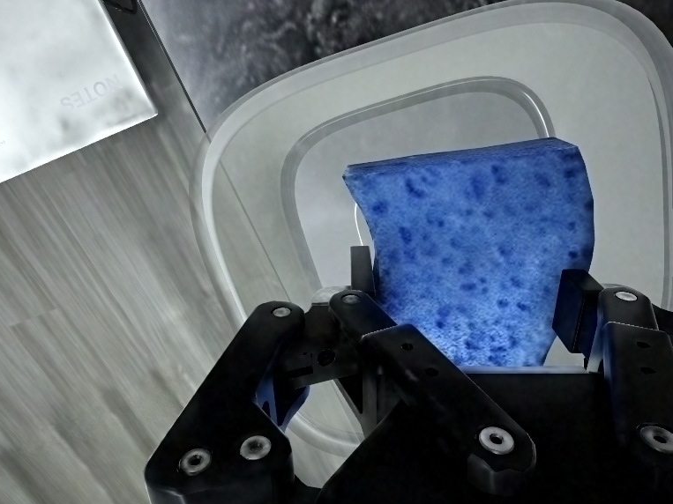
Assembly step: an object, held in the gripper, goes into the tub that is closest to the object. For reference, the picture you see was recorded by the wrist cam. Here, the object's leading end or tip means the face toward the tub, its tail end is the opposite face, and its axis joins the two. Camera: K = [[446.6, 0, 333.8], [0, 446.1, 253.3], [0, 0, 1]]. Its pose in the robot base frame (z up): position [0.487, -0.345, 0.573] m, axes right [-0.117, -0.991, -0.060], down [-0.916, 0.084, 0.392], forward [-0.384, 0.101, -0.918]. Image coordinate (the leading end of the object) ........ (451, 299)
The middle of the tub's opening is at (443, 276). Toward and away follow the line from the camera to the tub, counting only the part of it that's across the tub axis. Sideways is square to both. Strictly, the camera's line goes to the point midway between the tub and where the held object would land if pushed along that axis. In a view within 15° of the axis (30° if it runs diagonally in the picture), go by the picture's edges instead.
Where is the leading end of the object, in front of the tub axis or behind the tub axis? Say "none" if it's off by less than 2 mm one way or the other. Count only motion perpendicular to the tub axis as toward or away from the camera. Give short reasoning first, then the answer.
Leading end at (451, 299), tub at (443, 276)
Gap along the axis ≈ 4.1 mm
Pushed straight in, it lands at (449, 294)
Its miss has a component of 18.2 px away from the viewer
Scale that way ≈ 2.26 px/mm
Offset = 18.2 / 2.26 = 8.1 mm
=> Behind

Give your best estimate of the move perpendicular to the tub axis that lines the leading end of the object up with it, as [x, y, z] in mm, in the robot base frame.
[7.8, 2.2, 0.0]

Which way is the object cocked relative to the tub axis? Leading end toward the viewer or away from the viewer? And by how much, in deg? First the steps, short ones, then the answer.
Leading end at (451, 299)
20 mm back along its center line: (461, 327)
If it were straight, that would be at (461, 327)
The difference has a component of 0.5 px away from the viewer
At about 2.46 px/mm, that's 0.5 / 2.46 = 0.2 mm
Its tail end leans asin(0.2 / 20) = 1° that way, so its leading end points toward the viewer
=> Toward, 1°

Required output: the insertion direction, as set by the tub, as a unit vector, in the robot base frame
[0.00, 0.00, -1.00]
